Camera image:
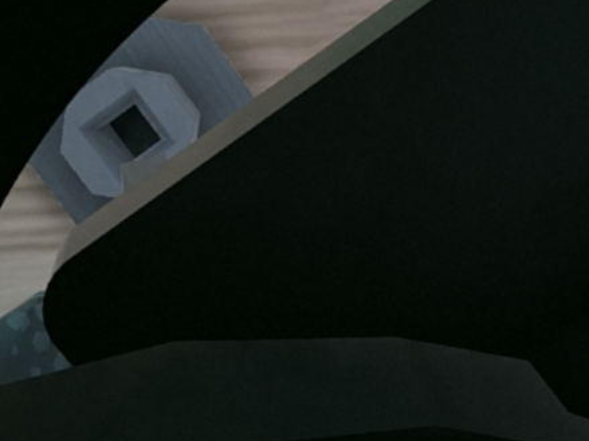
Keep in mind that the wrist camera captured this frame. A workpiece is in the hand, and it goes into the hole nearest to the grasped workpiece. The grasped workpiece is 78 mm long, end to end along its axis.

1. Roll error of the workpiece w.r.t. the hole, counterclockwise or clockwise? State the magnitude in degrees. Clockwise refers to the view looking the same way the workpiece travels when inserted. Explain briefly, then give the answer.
Across its leading end, its midline runs from [126, 180] to [169, 170]
Matched to the hole, that would run from [130, 188] to [165, 162]
So it's rolled about 23° clockwise
So: clockwise, 23 deg
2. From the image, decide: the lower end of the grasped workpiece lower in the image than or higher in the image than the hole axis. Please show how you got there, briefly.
Leading end at [148, 175], hole at [127, 135]
Gap along the axis ≈ 25.7 mm
Pushed straight in, it lands at [163, 159]
Its miss has a component of 23.4 px toward the bottom of the picture
Scale that way ≈ 5.28 px/mm
Offset = 23.4 / 5.28 = 4.4 mm
So: lower
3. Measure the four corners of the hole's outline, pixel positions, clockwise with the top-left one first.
[81, 128], [133, 91], [172, 142], [120, 180]
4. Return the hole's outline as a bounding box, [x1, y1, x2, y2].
[81, 91, 172, 180]
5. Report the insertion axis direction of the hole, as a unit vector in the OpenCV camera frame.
[-0.04, -0.12, 0.99]
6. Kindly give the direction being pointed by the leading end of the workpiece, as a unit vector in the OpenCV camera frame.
[-0.19, -0.35, 0.92]
